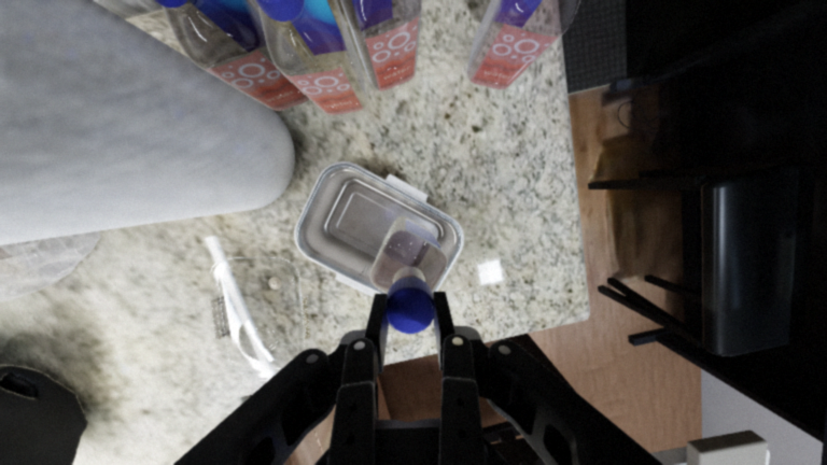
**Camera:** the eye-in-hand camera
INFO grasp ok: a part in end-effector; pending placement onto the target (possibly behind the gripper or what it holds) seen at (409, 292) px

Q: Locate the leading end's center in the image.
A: (410, 299)
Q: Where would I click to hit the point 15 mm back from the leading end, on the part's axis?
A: (410, 310)
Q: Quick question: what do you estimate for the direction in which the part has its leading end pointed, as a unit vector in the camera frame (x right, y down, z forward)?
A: [-0.02, -0.18, 0.98]
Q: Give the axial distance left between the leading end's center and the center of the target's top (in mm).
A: 15.9 mm
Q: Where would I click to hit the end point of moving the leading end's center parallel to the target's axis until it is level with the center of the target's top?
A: (409, 289)
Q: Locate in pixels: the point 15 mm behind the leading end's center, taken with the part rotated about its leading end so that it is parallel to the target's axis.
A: (410, 310)
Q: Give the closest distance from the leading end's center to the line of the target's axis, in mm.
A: 2.1 mm
